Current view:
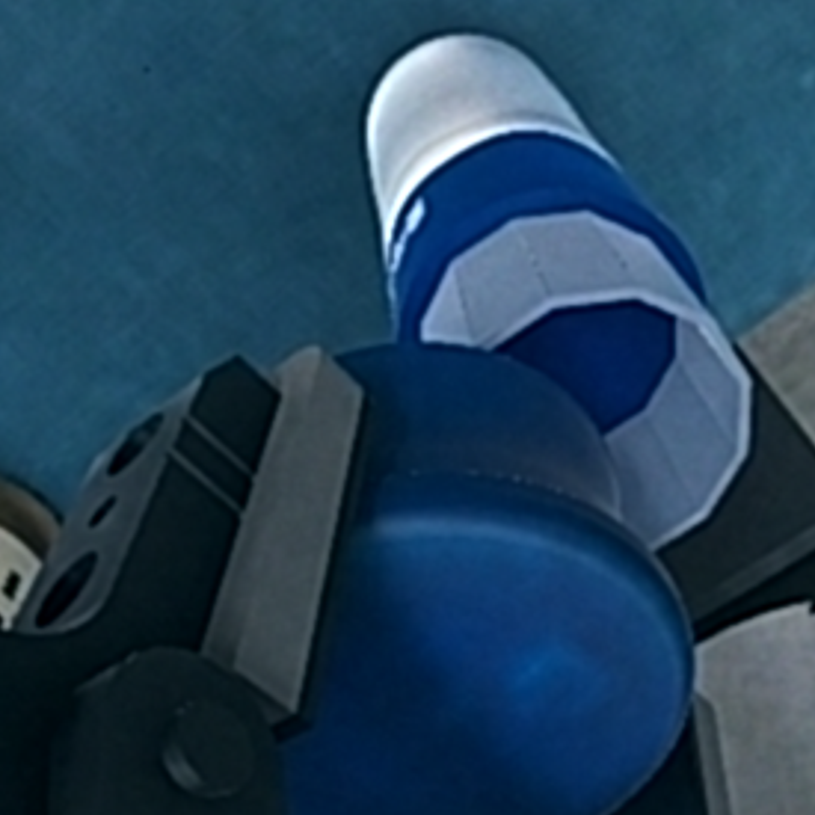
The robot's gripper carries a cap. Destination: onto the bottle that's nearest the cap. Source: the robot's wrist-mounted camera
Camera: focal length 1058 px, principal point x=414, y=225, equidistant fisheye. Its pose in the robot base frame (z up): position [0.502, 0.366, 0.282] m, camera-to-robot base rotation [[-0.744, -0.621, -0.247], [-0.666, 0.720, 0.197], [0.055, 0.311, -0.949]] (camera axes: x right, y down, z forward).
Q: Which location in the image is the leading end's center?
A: x=414, y=523
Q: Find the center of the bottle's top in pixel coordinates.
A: x=598, y=438
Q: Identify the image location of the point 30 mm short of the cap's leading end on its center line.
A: x=432, y=710
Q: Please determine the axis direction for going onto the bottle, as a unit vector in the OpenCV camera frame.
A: [-0.06, -0.31, 0.95]
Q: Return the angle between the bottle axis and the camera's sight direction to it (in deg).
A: 32°
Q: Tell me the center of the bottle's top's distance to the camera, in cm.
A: 12.9 cm
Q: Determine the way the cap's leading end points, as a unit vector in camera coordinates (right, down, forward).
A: [-0.05, -0.33, 0.94]
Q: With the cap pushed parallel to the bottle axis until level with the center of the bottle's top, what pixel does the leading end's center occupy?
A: x=410, y=483
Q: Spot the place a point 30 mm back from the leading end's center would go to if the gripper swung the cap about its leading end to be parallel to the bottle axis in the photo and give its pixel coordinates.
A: x=433, y=706
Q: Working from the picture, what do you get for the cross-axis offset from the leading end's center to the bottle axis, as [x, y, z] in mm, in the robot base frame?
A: [-13.3, -19.0, 0.0]
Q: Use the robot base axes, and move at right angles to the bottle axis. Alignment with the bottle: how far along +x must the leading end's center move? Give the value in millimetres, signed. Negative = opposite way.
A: -13.3
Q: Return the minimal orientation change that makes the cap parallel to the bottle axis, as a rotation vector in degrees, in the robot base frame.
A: [1, 1, 0]
